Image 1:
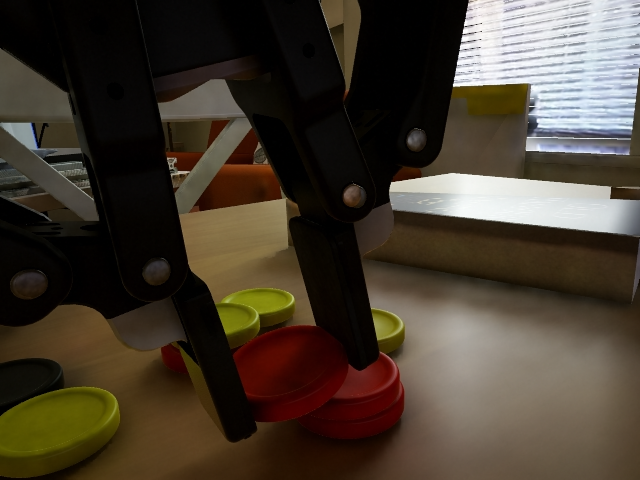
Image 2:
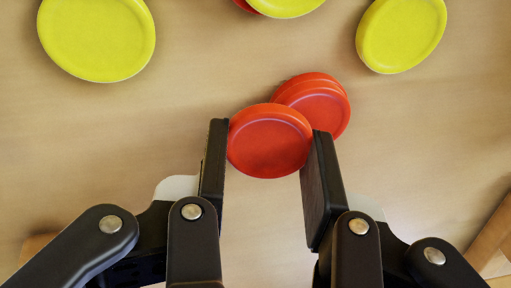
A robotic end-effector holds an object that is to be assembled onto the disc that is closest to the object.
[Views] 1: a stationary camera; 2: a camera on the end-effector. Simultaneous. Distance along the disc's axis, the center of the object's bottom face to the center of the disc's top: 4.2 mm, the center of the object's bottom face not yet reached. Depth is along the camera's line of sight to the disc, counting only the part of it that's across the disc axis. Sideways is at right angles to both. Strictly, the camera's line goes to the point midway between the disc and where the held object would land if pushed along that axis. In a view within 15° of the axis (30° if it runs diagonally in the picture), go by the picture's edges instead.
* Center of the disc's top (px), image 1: [341, 369]
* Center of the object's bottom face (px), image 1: [287, 377]
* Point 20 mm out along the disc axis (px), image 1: [339, 301]
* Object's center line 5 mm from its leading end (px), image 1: [282, 361]
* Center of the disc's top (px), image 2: [311, 123]
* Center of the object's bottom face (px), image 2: [267, 138]
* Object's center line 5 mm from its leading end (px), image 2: [268, 147]
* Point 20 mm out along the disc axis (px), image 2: [330, 160]
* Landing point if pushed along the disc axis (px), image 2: [265, 130]
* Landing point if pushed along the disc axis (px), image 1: [288, 392]
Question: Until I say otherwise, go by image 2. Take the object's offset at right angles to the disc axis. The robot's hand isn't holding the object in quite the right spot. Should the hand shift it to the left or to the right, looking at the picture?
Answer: It should shift it to the right.
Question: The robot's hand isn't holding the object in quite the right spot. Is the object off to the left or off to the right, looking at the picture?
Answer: It's off to the left.
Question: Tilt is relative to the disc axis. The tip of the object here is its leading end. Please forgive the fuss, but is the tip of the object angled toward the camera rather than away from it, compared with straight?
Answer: No
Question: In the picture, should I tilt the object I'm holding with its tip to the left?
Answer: Yes
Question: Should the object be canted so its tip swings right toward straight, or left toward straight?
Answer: Left
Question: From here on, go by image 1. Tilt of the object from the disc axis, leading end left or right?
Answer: Right
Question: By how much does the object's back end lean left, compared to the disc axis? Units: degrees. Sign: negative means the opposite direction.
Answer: 11
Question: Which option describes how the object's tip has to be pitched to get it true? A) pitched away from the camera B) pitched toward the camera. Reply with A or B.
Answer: B
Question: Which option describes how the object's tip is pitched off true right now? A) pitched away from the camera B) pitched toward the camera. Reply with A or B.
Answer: A
